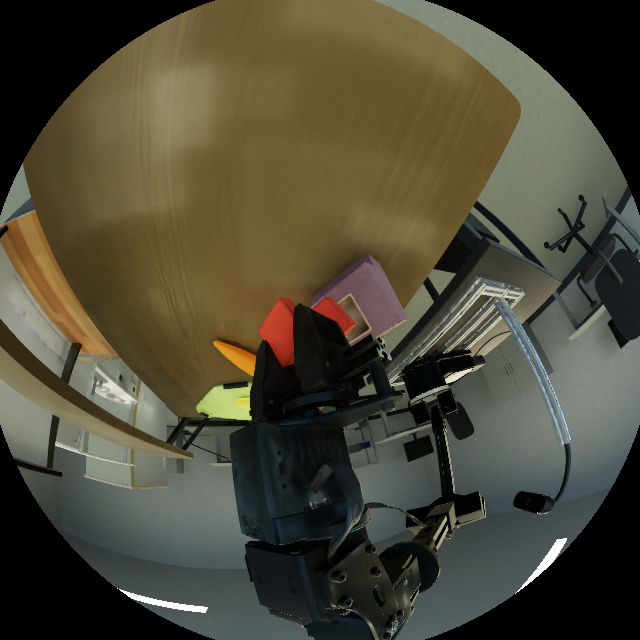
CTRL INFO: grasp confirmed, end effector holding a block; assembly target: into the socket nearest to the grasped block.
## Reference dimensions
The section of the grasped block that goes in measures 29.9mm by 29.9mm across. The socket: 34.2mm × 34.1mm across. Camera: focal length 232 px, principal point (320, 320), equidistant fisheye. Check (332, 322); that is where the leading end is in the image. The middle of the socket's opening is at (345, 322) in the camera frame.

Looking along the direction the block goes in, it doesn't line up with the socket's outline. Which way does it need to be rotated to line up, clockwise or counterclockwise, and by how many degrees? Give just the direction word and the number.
clockwise 12
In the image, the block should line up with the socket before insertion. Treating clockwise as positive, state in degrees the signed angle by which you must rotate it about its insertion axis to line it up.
+12°
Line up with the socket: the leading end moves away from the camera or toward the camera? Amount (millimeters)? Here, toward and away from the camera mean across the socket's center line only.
Away, 4 mm
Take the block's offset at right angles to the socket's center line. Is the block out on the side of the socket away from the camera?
No
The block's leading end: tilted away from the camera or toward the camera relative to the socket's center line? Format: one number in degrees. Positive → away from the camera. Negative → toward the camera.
0
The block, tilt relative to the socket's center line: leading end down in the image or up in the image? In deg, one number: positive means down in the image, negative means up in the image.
-3
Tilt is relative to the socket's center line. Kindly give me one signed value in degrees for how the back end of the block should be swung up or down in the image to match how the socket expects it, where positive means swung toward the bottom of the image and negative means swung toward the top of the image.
-3°
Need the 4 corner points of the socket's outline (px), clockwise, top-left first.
(322, 316), (350, 295), (369, 328), (340, 348)
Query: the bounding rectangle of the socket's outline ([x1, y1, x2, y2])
[322, 295, 369, 348]
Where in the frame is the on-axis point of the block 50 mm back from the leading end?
(289, 332)
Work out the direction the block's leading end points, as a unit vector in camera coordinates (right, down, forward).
[0.57, -0.10, 0.81]
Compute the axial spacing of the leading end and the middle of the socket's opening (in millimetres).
27 mm
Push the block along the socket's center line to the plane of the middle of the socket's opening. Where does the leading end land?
(348, 321)
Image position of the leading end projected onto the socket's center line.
(328, 323)
